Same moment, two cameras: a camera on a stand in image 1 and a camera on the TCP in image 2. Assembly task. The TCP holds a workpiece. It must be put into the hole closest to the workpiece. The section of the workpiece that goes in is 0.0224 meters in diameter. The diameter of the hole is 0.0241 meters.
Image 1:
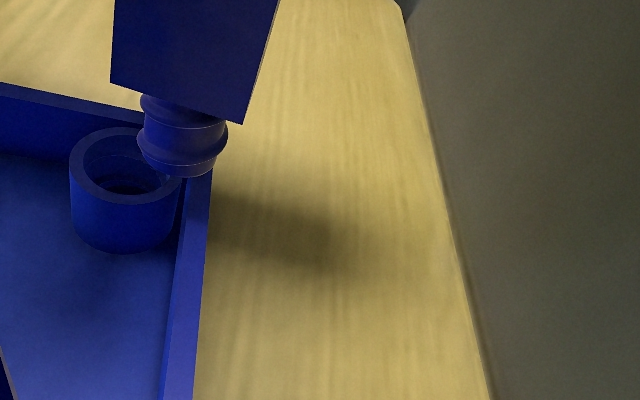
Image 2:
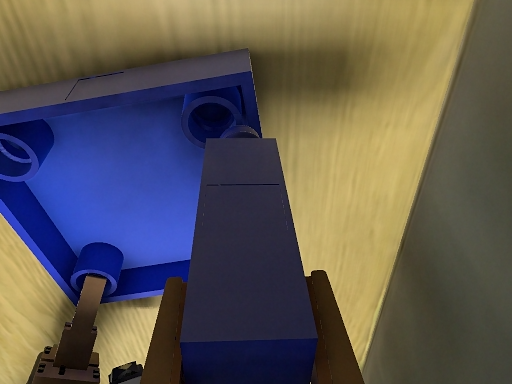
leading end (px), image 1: (179, 154)
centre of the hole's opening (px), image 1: (129, 163)
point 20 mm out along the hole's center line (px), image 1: (133, 112)
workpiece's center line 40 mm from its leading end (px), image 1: (205, 17)
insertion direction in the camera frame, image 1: [-0.35, 0.63, 0.69]
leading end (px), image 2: (240, 142)
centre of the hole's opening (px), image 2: (211, 124)
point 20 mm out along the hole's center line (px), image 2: (210, 145)
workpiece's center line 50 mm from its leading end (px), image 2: (242, 200)
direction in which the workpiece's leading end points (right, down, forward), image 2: [-0.05, -0.55, 0.83]
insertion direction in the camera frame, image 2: [-0.06, -0.64, 0.76]
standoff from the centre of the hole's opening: 13 mm
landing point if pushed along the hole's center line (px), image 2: (239, 129)
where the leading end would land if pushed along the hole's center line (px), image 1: (173, 185)

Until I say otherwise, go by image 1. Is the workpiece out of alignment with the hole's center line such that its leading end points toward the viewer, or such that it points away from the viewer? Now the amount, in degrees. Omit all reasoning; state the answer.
toward, 6.6°

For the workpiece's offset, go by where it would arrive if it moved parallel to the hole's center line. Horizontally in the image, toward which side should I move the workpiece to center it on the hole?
The left.

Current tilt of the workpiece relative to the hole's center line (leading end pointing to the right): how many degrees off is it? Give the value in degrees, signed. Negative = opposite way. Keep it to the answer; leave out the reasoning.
-0.5

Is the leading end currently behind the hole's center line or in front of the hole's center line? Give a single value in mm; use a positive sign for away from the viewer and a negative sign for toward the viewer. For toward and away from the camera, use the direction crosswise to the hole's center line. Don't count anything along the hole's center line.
-6

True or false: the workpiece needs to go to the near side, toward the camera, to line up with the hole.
False

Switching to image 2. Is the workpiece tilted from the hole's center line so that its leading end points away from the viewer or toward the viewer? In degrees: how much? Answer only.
away, 6.5°
